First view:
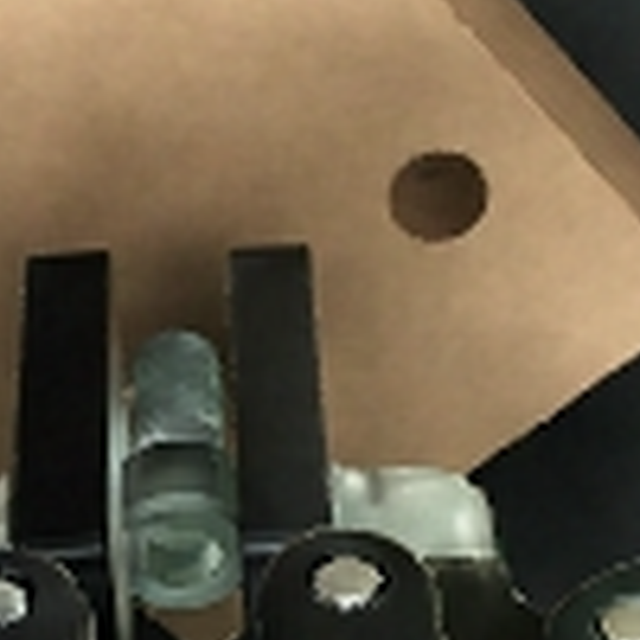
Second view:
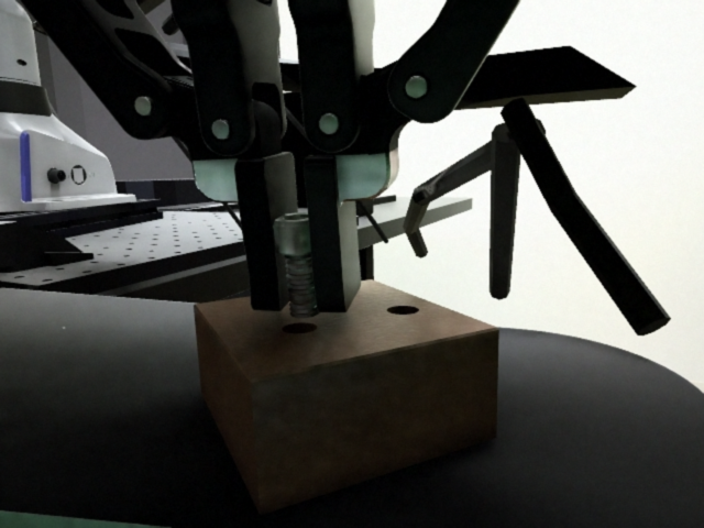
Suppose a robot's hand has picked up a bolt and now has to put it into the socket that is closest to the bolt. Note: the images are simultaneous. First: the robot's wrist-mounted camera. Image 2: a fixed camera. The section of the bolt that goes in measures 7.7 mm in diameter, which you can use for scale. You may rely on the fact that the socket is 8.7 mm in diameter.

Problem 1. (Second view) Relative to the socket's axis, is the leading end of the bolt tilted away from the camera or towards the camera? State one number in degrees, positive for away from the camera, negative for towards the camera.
6.0
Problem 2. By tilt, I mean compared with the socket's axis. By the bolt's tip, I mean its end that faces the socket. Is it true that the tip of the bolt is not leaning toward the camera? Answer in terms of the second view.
Yes
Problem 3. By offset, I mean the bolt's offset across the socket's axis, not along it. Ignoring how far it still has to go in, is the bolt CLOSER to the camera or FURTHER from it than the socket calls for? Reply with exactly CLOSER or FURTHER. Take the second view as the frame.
FURTHER
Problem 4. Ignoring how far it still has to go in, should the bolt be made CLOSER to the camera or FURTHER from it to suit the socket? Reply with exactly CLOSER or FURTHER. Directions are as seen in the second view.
CLOSER
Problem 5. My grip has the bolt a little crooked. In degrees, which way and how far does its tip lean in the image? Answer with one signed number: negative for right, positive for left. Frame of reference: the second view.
-2.2°
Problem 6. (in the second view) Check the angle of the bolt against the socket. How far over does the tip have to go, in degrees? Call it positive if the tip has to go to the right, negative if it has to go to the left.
-2.2°
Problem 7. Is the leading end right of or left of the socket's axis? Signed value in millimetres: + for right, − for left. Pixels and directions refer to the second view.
1.6
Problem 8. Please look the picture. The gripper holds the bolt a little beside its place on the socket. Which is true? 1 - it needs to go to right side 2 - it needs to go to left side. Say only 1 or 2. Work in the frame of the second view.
2
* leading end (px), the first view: (175, 365)
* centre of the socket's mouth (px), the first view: (178, 396)
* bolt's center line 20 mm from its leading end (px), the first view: (180, 518)
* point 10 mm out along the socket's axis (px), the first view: (179, 458)
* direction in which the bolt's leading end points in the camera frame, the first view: [-0.02, -0.65, 0.76]
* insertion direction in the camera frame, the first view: [-0.02, -0.56, 0.83]
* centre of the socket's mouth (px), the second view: (299, 328)
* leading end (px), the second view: (305, 312)
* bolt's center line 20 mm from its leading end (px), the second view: (298, 236)
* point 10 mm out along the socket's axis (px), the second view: (297, 288)
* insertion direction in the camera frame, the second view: [0.03, 0.98, 0.19]
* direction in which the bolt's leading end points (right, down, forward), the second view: [0.06, 0.95, 0.29]
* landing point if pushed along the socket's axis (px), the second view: (305, 322)
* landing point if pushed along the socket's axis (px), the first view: (175, 349)
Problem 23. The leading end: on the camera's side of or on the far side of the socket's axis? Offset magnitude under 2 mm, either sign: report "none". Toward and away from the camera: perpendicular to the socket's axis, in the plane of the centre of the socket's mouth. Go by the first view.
camera's side
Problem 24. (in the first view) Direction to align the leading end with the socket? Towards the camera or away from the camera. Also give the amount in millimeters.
away, 4.9 mm
